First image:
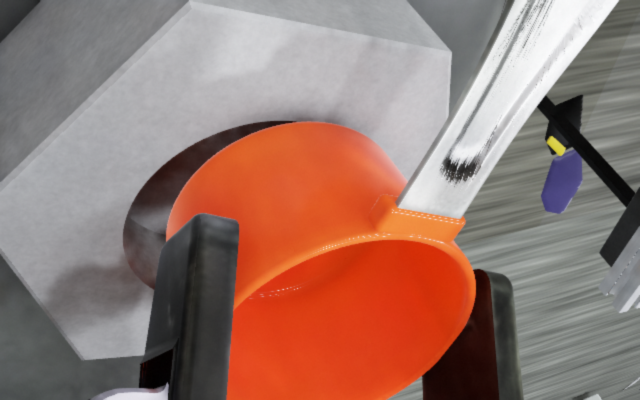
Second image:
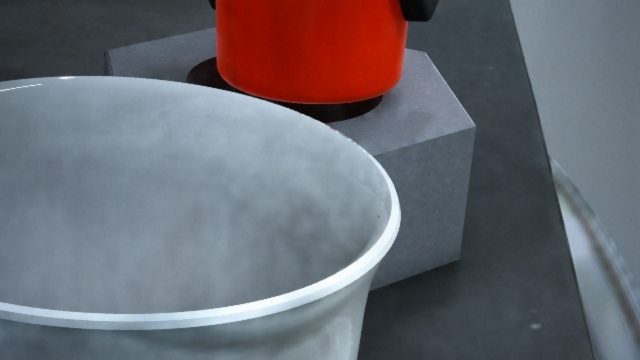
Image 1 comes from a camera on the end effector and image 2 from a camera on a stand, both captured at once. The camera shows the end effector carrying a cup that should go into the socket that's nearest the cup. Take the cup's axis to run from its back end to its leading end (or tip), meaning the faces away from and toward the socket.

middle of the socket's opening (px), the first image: (251, 221)
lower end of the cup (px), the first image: (283, 214)
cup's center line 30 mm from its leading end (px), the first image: (331, 321)
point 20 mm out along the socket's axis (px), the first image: (281, 293)
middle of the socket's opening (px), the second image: (284, 85)
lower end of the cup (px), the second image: (308, 78)
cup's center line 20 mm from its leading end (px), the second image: (312, 7)
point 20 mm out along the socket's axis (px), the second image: (290, 16)
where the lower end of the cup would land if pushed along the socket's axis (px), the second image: (308, 84)
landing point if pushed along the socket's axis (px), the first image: (280, 208)

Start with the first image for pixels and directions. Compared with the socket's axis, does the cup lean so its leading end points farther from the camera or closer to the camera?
farther

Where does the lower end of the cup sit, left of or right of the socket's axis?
right

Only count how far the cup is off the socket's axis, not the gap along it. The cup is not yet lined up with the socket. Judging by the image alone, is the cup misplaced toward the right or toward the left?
Toward the right
